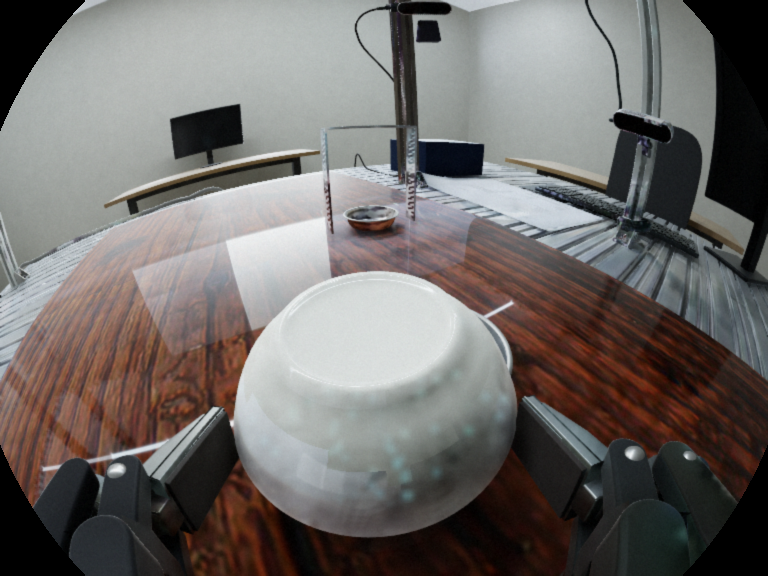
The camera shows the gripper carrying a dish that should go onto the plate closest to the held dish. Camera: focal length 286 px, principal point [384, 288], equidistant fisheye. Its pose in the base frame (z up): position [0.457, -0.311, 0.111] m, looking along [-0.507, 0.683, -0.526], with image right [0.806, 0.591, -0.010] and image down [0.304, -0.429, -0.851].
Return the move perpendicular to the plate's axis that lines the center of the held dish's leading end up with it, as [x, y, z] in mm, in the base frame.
[1.1, 40.2, 0.0]

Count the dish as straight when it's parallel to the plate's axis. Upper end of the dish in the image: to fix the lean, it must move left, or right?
right

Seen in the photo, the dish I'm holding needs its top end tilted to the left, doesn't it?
No

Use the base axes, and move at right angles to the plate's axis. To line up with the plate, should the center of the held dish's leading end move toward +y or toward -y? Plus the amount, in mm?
+y, 40.2 mm

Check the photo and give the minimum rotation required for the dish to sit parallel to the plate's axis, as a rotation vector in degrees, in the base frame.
[-1, 1, 0]

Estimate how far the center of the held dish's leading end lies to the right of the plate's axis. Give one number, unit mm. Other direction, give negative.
-21.3

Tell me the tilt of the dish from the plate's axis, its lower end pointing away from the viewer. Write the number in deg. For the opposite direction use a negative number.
0

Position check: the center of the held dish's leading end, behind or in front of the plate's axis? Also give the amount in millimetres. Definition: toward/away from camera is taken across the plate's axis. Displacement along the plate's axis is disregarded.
in front, 34.1 mm

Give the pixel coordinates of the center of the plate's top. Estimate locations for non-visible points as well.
[431, 346]

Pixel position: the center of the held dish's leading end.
[373, 390]

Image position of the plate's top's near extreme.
[432, 418]

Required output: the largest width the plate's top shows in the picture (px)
167 px

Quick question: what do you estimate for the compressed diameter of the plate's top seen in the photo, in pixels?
118 px

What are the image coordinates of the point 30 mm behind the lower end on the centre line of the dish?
[367, 322]

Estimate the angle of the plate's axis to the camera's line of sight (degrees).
47°

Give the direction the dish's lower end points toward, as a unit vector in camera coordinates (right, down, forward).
[0.04, 0.85, 0.52]

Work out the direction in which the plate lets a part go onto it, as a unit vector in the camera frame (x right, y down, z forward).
[0.01, 0.85, 0.53]

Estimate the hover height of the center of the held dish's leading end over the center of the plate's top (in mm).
9.2 mm

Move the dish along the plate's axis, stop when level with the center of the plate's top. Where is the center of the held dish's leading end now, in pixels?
[374, 405]

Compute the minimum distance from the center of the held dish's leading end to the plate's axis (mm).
40.2 mm
